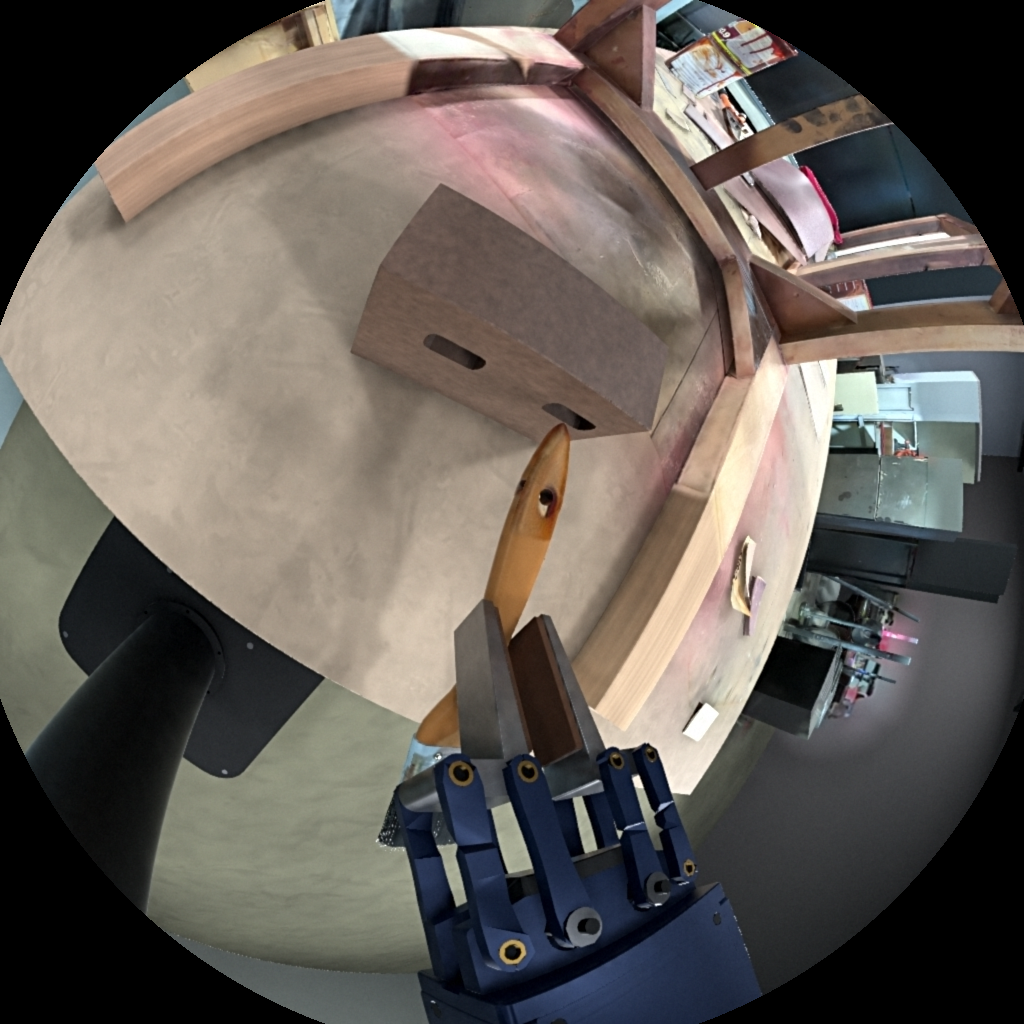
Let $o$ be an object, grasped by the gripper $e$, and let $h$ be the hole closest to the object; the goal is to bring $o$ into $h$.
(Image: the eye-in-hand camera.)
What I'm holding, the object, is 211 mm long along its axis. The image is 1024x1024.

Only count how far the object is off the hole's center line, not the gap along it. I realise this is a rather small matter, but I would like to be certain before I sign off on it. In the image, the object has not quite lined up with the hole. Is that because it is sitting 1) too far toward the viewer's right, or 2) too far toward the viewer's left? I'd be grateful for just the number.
2

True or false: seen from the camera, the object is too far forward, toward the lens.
True
